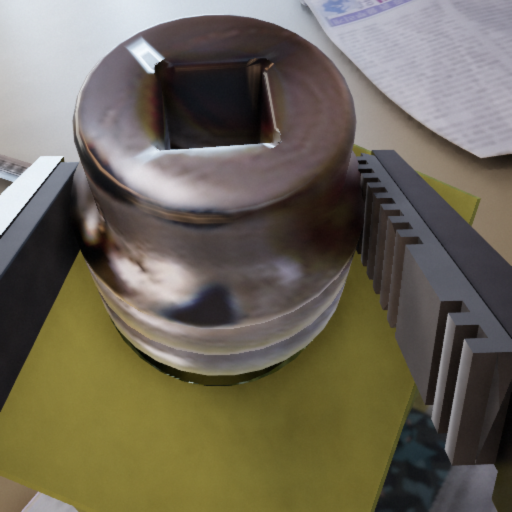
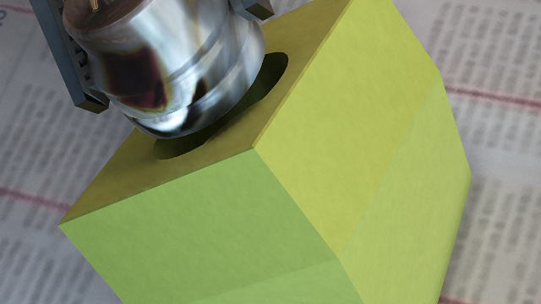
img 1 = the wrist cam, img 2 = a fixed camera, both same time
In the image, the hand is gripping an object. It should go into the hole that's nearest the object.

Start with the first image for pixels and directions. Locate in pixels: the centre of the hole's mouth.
(220, 265)
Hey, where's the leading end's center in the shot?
(222, 260)
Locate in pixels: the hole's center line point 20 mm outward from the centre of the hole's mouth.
(224, 243)
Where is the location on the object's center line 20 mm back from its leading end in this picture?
(219, 191)
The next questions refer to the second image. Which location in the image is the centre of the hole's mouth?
(219, 104)
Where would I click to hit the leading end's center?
(199, 77)
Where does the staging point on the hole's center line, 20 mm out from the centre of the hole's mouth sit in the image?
(175, 46)
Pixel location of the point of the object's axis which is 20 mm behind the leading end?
(156, 28)
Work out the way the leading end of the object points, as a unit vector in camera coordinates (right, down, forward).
[0.51, 0.59, 0.62]
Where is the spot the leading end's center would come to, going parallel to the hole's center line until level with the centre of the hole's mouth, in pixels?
(219, 103)
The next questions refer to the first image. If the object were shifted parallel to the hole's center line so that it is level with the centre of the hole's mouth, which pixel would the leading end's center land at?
(220, 269)
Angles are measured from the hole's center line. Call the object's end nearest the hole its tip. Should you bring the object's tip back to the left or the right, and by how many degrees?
The left, 4°
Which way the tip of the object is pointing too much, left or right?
It points too much to the right.
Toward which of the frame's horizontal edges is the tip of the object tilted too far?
Toward the bottom edge
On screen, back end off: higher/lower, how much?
Higher, 20°
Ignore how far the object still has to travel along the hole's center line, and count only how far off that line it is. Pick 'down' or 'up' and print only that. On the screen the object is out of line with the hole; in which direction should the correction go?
up
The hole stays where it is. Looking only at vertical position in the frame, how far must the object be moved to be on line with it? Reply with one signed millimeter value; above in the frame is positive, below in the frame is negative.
+1 mm
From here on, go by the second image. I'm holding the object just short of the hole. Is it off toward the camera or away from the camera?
It's off away from the camera.
